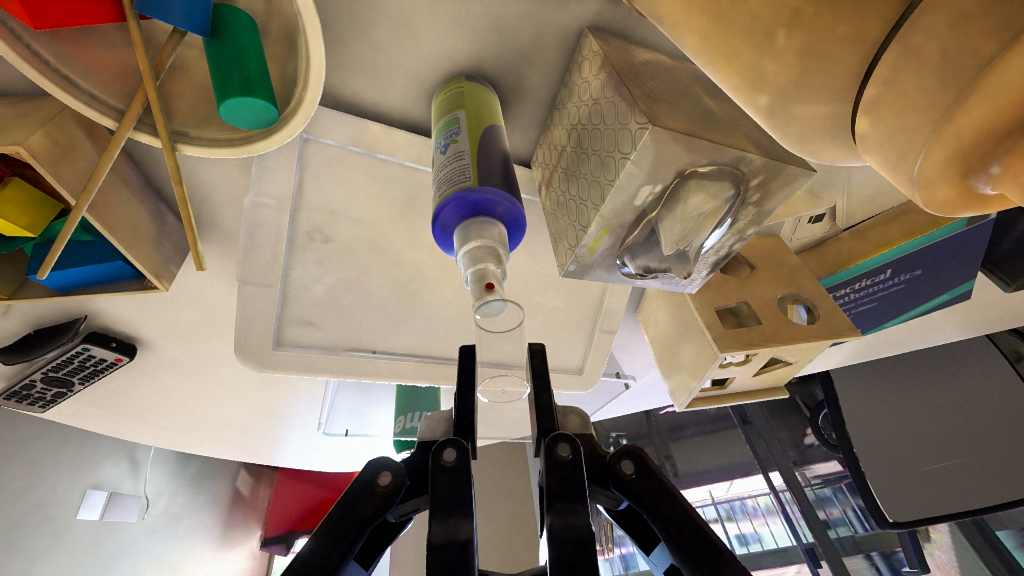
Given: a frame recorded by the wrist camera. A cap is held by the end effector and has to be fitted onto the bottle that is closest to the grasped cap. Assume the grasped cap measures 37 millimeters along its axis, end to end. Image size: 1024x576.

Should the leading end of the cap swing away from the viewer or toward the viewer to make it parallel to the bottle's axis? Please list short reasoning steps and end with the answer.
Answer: If it were straight, the cap would be seen about 55° from end-on
It's seen about 49° from end-on
Its rear end leans 55 - 49 = 6° toward the viewer, so its leading end points away from the viewer
So: toward

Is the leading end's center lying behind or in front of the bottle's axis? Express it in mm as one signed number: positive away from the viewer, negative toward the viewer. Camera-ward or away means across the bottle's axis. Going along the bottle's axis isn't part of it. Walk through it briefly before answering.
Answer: Leading end at (499, 316), bottle at (489, 309)
Gap along the axis ≈ 3.9 mm
Pushed straight on, it lands at (498, 309)
Its miss has a component of 0.8 px away from the viewer
Scale that way ≈ 1.32 px/mm
Offset = 0.8 / 1.32 = 0.6 mm
So: 0.6

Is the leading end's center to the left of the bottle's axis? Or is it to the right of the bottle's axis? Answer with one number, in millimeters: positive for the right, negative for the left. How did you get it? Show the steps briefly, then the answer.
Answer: Leading end at (499, 316), bottle at (489, 309)
Gap along the axis ≈ 3.9 mm
Pushed straight on, it lands at (498, 309)
Its miss has a component of 8.6 px to the right
Scale that way ≈ 2.23 px/mm
Offset = 8.6 / 2.23 = 3.9 mm
So: 3.9

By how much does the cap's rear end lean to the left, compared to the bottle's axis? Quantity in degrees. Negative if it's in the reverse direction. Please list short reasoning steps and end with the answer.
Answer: Leading end at (499, 316)
30 mm back along its center line: (502, 375)
If it were straight, that would be at (507, 378)
The difference has a component of 4.5 px to the left
At about 2.56 px/mm, that's 4.5 / 2.56 = 1.8 mm
Its rear end leans asin(1.8 / 30) = 3° that way, so its leading end points to the right
So: 3
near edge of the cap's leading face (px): (497, 298)
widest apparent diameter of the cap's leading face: 52 px
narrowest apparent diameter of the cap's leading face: 34 px
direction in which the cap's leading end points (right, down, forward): [-0.07, -0.71, 0.71]
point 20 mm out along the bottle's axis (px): (494, 348)
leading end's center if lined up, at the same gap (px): (490, 317)
